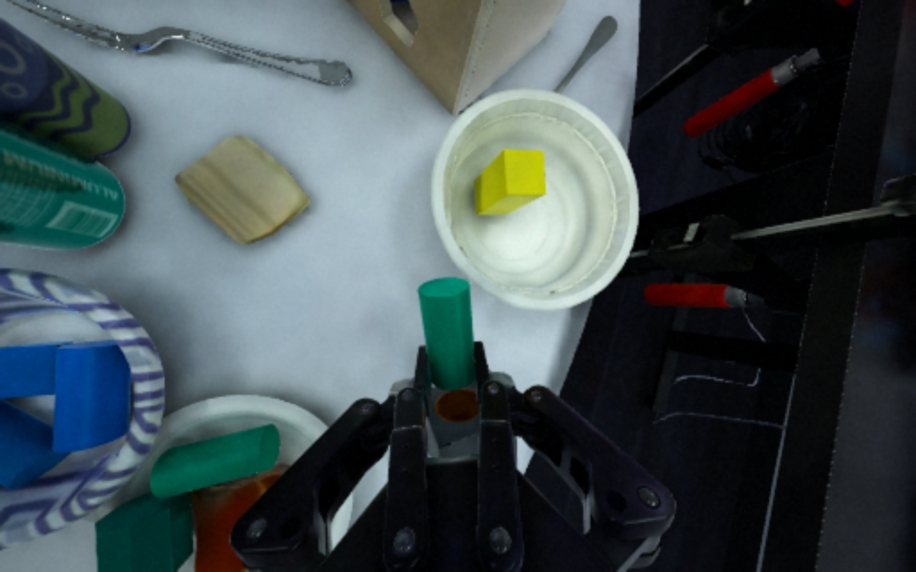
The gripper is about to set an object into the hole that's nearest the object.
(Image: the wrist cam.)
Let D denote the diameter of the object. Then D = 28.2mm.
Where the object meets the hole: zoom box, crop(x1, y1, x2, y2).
crop(350, 220, 560, 430)
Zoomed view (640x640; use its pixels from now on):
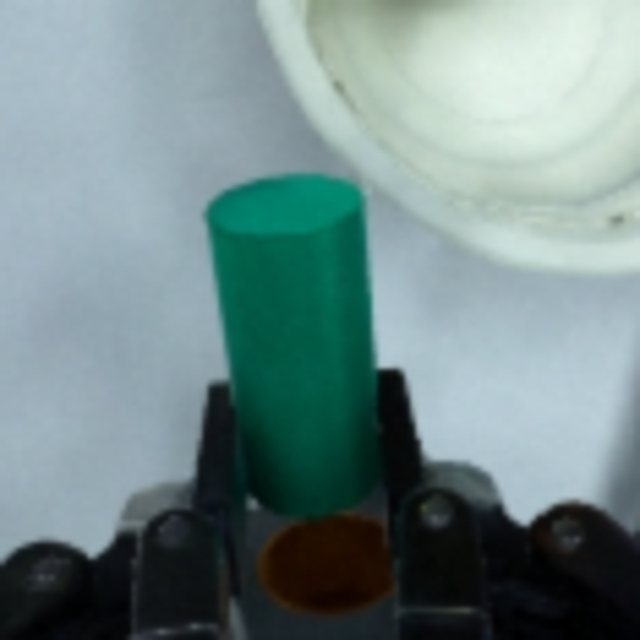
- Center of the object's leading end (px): [313, 469]
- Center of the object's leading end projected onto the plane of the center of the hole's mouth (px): [321, 552]
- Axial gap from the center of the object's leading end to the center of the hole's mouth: 20.0 mm
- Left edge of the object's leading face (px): [244, 477]
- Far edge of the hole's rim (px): [328, 516]
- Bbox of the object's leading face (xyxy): [244, 426, 383, 519]
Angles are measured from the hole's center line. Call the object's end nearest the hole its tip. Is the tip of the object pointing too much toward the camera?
No
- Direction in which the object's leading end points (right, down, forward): [0.08, 0.92, 0.37]
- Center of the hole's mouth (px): [333, 559]
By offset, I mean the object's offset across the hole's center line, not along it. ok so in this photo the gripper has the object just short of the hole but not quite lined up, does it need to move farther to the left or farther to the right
farther to the right
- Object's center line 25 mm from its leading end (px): [302, 365]
